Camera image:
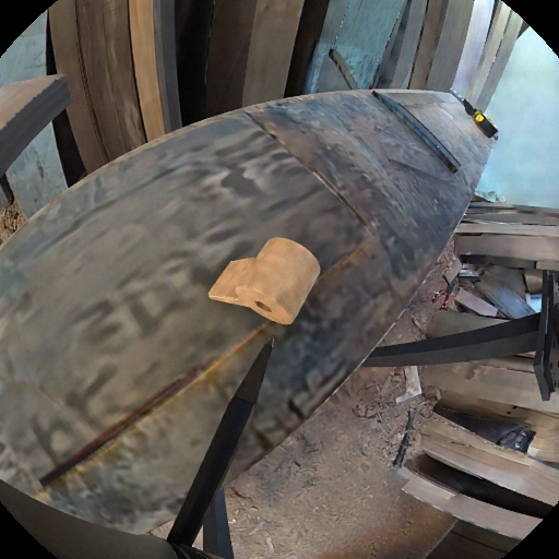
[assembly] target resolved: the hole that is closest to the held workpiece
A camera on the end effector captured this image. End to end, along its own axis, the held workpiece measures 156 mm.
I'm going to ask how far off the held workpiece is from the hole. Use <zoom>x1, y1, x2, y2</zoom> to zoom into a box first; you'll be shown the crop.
<zoom>190, 290, 350, 450</zoom>
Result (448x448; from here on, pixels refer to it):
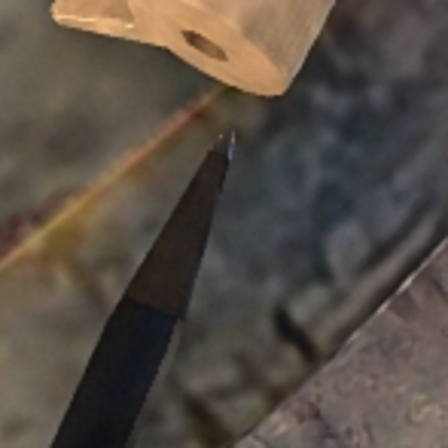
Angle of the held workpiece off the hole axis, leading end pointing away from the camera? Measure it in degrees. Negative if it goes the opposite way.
5
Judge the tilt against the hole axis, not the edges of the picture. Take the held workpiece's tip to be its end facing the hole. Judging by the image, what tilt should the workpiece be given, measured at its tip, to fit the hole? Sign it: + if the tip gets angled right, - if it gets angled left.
7°
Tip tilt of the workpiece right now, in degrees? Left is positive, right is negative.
+7°
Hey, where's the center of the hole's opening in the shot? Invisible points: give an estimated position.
[204, 45]
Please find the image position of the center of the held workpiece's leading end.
[230, 129]
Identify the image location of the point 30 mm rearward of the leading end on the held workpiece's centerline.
[114, 397]
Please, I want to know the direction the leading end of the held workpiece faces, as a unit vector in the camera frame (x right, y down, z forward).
[0.36, -0.80, 0.48]
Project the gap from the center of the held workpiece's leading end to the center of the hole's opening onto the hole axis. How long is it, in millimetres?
7 mm
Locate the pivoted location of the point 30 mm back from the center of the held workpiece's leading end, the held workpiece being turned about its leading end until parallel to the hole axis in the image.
[83, 376]
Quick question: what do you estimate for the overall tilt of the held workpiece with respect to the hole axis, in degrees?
8 degrees
